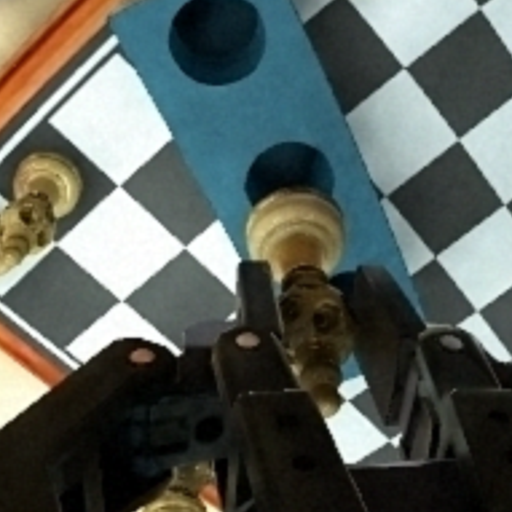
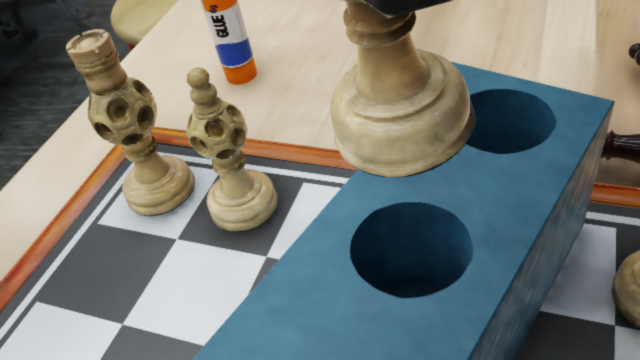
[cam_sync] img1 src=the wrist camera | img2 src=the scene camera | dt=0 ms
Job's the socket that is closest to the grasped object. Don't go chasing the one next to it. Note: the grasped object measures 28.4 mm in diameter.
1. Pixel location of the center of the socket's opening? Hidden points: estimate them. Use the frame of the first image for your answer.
[290, 184]
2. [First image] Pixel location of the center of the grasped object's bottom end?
[295, 228]
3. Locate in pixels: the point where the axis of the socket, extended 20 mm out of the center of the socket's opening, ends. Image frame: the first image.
[297, 210]
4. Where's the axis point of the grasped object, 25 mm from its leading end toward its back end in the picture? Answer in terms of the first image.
[305, 283]
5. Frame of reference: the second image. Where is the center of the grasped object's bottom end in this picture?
[403, 126]
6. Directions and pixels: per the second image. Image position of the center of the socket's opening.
[410, 246]
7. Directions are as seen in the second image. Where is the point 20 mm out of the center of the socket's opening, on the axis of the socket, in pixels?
[406, 189]
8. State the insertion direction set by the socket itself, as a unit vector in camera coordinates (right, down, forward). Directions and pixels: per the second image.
[0.15, 0.70, 0.70]
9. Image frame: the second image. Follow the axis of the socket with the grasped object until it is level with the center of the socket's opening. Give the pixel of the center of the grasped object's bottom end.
[411, 236]
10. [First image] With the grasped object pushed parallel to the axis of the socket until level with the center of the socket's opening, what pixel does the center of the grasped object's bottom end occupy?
[283, 178]
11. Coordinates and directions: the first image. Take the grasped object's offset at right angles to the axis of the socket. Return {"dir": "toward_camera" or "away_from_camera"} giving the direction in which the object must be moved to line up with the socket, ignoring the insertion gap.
{"dir": "away_from_camera"}
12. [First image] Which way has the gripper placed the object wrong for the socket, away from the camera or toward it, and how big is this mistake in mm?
Toward the camera, 2.5 mm.
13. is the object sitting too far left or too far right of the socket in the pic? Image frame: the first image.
too far left
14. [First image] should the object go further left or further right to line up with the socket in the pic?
further right
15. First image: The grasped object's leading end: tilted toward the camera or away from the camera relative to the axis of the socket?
toward
